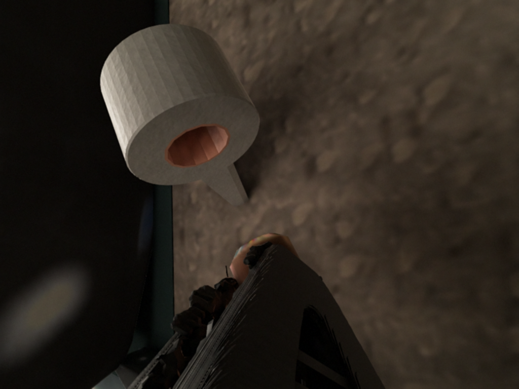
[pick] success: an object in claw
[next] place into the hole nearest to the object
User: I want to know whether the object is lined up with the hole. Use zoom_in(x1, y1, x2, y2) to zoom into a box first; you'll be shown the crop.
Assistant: zoom_in(130, 90, 350, 310)
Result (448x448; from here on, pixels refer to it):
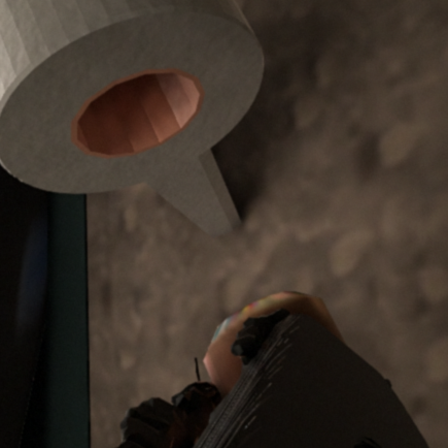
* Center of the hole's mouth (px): [139, 116]
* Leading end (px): [257, 315]
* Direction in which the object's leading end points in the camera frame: [-0.43, -0.80, 0.42]
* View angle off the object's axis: 74°
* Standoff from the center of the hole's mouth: 32.7 mm
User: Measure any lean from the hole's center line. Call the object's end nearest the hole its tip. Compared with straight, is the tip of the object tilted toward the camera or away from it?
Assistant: The tip is tilted 5° away from the camera.
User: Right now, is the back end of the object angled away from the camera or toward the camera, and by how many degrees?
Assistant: Toward the camera, 5 degrees
